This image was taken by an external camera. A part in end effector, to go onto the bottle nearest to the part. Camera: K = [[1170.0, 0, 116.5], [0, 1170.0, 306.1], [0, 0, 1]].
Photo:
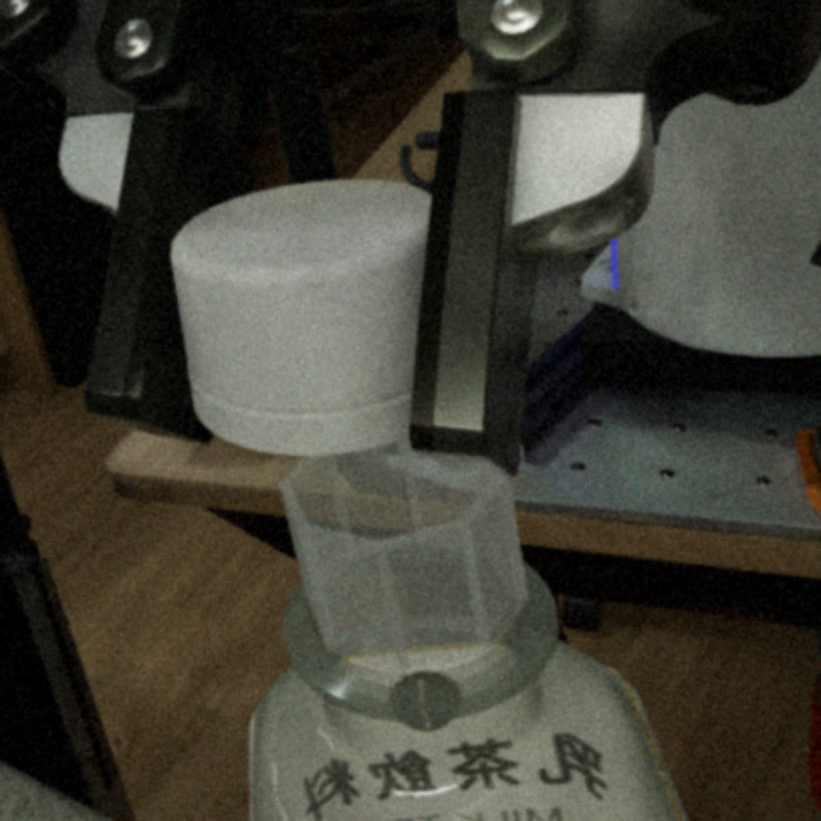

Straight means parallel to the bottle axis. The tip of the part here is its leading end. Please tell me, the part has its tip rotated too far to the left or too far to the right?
Too far to the left.
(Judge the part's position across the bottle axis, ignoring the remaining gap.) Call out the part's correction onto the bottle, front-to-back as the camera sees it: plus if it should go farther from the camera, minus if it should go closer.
-4.8 mm
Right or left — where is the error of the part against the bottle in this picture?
Left
